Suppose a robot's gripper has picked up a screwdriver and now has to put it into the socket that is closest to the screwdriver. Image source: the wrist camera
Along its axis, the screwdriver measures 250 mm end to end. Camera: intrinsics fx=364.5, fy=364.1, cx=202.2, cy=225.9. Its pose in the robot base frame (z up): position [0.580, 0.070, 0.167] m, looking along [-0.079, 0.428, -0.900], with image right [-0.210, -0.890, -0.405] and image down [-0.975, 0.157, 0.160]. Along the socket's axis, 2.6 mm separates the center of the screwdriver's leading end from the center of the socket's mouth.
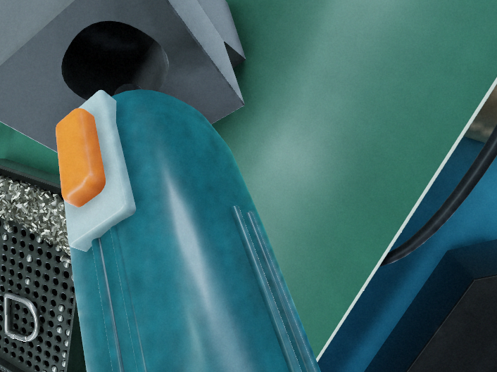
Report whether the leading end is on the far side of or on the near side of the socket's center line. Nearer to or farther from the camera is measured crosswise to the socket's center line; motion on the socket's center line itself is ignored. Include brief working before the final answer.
Leading end at [129, 96], socket at [116, 70]
Gap along the axis ≈ 2.6 mm
Pushed straight in, it lands at [128, 89]
Its miss has a component of 19.8 px to the far side
Scale that way ≈ 2.88 px/mm
Offset = 19.8 / 2.88 = 6.9 mm
Answer: Far side

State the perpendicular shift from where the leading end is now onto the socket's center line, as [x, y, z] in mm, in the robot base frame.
[3.6, -1.6, 6.1]

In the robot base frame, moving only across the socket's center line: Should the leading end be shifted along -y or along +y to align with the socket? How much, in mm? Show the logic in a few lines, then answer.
Move right ≈ -2.4 mm, along [-0.08, -0.82, -0.56]
Move to the far side ≈ -6.9 mm, along [-0.50, 0.52, -0.70]
y: -2.4 × -0.82 + -6.9 × 0.52 = -1.6 mm
Answer: 1.6 mm -y

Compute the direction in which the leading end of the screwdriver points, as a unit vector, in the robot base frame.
[0.81, 0.33, -0.48]

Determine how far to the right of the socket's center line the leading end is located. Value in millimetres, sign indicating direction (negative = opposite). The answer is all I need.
2.4

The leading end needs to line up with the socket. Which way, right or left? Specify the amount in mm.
2.4 mm left

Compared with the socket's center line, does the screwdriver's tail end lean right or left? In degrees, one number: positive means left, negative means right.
-4

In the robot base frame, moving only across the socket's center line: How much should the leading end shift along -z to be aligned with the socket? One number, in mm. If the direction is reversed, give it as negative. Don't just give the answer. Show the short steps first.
Move right ≈ -2.4 mm, along [-0.08, -0.82, -0.56]
Move to the far side ≈ -6.9 mm, along [-0.50, 0.52, -0.70]
z: -2.4 × -0.56 + -6.9 × -0.7 = 6.2 mm
Answer: -6.2

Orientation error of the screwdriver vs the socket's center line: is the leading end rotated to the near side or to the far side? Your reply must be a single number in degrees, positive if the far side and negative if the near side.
6

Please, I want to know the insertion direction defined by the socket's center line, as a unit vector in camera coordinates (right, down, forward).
[-0.20, -0.88, 0.43]

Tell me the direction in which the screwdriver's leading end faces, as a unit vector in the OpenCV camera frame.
[-0.27, -0.82, 0.51]
